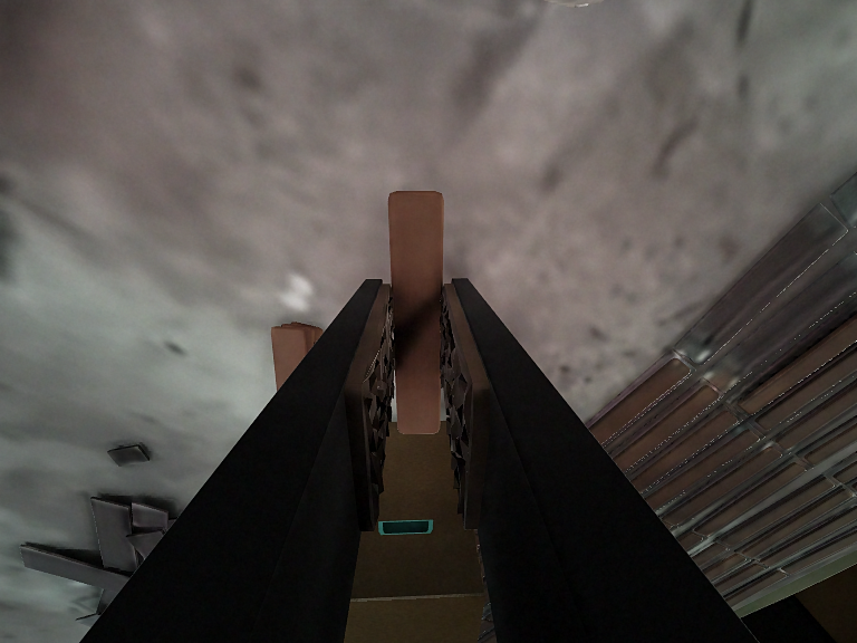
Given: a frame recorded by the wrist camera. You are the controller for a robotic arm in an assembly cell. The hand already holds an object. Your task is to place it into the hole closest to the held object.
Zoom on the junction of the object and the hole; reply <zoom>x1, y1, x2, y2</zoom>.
<zoom>280, 310, 570, 600</zoom>
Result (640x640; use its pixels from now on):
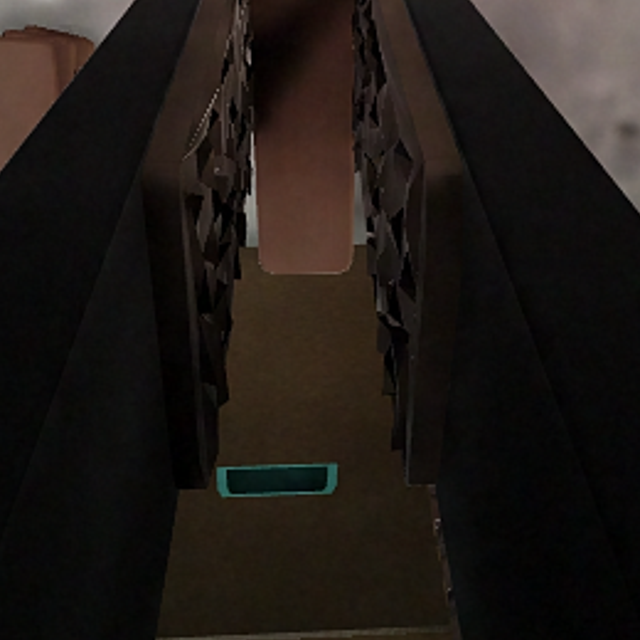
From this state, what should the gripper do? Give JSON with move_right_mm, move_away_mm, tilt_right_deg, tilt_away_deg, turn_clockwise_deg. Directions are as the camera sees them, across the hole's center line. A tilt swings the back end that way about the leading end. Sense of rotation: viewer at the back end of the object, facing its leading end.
{"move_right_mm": -4.0, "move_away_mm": -5.9, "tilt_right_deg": 1, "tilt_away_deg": -4, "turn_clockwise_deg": -2}
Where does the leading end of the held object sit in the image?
(305, 274)
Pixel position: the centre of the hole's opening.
(277, 480)
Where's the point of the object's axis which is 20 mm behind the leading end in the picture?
(304, 141)
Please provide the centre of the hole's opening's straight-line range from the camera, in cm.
12.2 cm
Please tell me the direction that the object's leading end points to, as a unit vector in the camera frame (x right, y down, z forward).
[0.00, 0.93, 0.37]
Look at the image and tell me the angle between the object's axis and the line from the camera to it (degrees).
49
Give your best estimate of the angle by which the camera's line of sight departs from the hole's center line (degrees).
32
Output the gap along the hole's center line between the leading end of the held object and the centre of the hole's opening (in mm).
33
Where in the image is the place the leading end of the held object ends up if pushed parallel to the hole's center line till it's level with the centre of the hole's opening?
(304, 440)
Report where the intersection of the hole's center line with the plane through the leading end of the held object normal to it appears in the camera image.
(274, 309)
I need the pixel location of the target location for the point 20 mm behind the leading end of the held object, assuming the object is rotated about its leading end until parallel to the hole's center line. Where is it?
(307, 147)
